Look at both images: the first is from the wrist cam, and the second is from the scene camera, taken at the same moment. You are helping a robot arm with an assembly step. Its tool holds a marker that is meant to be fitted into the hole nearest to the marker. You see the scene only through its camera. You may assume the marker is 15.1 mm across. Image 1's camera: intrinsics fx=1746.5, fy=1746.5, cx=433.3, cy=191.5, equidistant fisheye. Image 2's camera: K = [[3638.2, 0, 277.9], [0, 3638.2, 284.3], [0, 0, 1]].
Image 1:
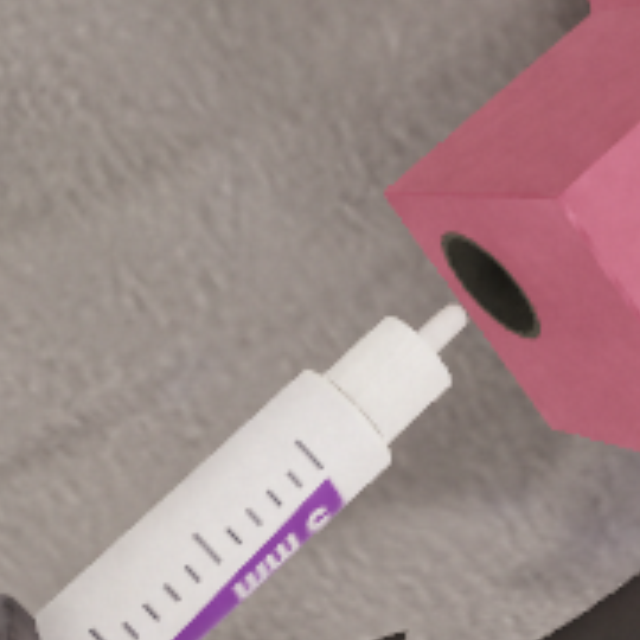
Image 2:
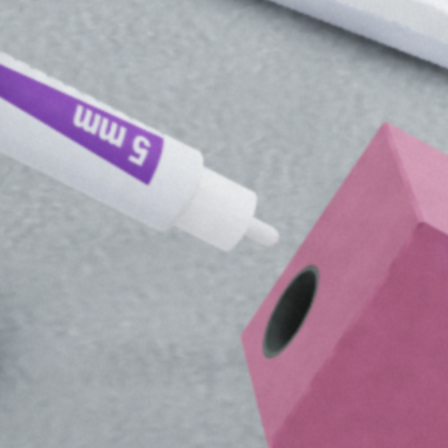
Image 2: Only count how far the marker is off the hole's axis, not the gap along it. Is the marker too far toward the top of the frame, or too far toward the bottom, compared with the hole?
Too far toward the top
